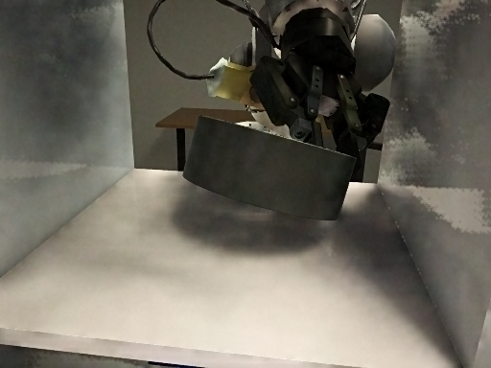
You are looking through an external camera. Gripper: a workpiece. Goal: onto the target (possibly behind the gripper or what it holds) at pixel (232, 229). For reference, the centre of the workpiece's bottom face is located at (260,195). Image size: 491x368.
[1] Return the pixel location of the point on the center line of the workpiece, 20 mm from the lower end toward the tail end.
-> (266,171)
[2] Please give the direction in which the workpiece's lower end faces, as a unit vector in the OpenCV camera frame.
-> [-0.26, 0.96, 0.10]
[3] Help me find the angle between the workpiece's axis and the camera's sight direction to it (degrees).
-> 83
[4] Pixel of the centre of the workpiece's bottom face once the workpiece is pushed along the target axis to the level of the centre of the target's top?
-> (258,236)
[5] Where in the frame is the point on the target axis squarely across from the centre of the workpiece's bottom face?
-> (232,189)
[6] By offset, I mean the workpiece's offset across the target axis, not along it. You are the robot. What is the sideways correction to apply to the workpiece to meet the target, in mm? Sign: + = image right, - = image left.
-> -22.4 mm
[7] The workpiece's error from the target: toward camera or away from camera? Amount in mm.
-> Toward camera, 11.5 mm.
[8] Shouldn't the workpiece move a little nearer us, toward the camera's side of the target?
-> No
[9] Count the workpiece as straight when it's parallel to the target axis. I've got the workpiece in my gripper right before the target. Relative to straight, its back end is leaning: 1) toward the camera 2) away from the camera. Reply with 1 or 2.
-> 2
